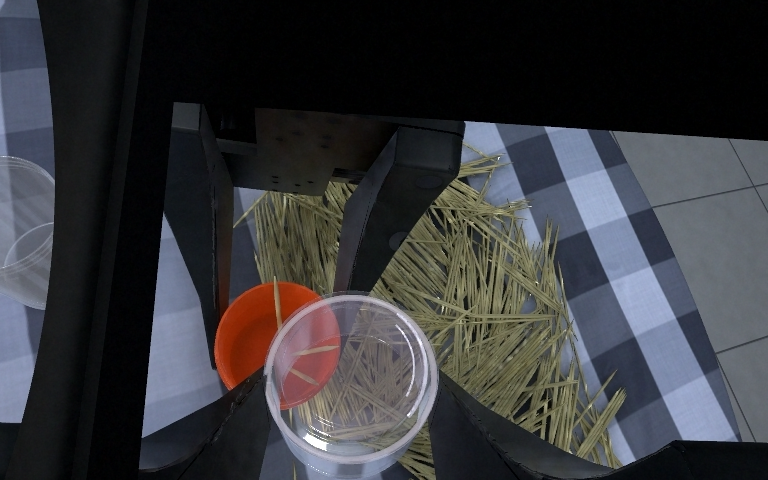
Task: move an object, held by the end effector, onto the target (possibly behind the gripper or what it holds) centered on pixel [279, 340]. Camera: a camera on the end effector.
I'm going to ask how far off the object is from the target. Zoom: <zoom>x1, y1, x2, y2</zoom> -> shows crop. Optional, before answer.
<zoom>130, 100, 510, 480</zoom>
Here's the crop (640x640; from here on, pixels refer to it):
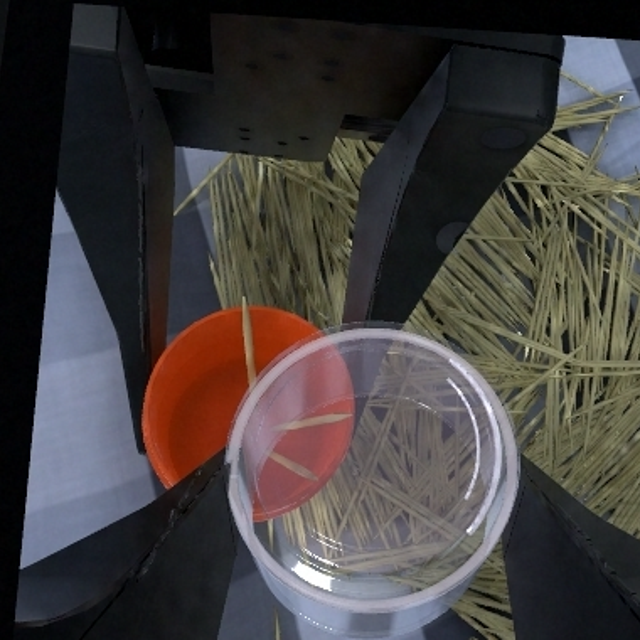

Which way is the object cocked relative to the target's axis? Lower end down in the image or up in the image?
down

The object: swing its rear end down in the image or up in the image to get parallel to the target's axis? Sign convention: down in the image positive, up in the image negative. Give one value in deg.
13.8

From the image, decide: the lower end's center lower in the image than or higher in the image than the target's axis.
lower

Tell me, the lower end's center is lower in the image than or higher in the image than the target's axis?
lower

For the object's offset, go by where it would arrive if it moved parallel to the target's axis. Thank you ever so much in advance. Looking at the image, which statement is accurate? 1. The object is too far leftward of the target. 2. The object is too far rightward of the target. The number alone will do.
2

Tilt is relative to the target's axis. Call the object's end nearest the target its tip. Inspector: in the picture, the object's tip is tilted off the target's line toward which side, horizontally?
Right

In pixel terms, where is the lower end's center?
[371, 505]

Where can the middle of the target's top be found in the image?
[252, 405]

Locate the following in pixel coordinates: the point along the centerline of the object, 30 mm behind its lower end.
[374, 451]

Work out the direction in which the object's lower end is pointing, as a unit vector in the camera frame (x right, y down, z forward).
[-0.07, 0.57, 0.82]

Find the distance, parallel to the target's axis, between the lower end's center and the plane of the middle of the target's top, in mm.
Can't tell exactly from nearly end-on: about 5 to 25 mm. A look from the side would help.

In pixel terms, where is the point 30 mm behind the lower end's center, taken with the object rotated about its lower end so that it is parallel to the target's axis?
[399, 495]

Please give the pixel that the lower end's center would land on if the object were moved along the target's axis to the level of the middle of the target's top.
[360, 509]

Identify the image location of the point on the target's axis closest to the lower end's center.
[254, 394]

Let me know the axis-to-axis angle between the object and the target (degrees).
16.0 degrees
